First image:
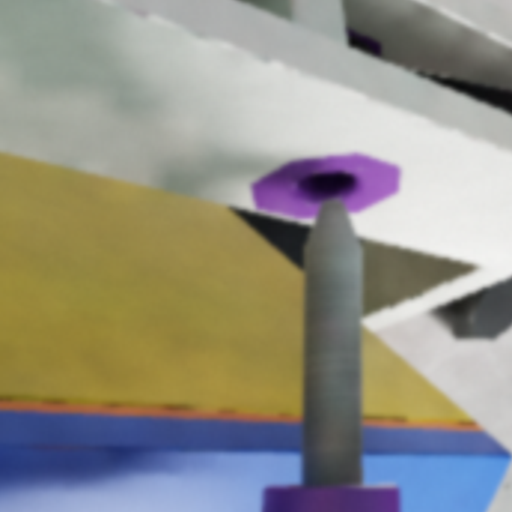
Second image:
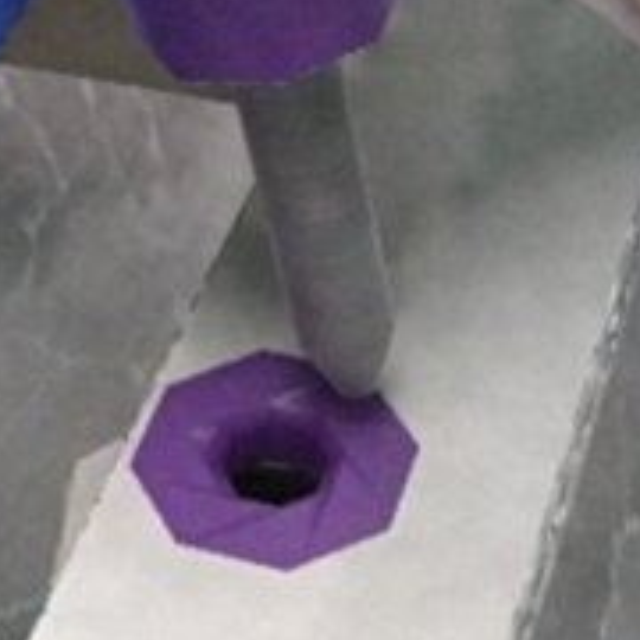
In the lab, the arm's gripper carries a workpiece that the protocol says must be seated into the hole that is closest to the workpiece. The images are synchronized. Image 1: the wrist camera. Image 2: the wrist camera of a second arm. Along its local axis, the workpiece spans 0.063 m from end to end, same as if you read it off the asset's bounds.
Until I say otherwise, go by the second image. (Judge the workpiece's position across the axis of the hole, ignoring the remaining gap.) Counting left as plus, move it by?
5.1 mm
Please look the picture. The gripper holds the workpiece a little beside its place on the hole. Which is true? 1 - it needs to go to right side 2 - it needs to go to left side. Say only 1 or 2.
2
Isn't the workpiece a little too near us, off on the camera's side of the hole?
No
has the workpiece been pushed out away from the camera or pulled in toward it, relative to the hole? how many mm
pushed out away from the camera, 2.4 mm
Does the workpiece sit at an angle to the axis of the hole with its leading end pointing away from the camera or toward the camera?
Toward
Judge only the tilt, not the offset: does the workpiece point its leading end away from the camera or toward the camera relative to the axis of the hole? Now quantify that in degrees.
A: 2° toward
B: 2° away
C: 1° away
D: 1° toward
A
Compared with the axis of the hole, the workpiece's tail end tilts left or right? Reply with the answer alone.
Left
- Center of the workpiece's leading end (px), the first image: (333, 201)
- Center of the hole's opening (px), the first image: (327, 188)
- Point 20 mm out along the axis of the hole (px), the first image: (348, 363)
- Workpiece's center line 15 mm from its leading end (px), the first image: (332, 345)
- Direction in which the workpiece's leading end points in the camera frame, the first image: [-0.01, -0.93, 0.36]
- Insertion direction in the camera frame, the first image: [-0.14, -0.87, 0.48]
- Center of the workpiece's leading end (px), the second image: (358, 385)
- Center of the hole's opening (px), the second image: (274, 455)
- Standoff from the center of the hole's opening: 4.1 mm
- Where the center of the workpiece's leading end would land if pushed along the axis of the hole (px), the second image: (356, 427)
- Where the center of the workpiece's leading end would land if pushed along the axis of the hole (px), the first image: (328, 167)
